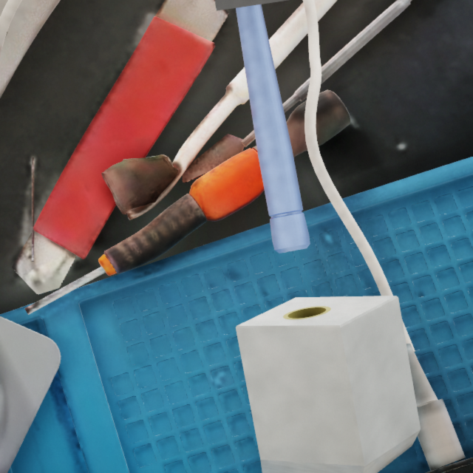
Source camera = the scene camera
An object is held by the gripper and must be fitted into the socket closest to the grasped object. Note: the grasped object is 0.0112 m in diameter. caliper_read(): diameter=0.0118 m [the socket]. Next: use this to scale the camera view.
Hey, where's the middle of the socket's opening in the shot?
(306, 312)
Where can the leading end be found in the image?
(293, 250)
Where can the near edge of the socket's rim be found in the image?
(307, 317)
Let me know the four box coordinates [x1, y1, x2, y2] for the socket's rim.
[287, 307, 326, 318]
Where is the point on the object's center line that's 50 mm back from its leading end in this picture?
(262, 86)
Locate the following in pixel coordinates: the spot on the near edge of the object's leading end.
(293, 250)
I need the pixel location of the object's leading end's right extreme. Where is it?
(310, 247)
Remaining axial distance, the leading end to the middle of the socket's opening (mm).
20.2 mm
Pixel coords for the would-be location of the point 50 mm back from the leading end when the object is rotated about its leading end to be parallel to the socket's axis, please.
(263, 86)
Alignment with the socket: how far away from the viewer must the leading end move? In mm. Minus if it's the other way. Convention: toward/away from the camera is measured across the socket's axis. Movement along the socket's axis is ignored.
3.3
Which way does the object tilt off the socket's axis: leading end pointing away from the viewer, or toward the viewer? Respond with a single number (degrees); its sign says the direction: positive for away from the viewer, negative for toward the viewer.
-11
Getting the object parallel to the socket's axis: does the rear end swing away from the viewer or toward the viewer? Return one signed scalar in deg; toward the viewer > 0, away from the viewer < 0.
11
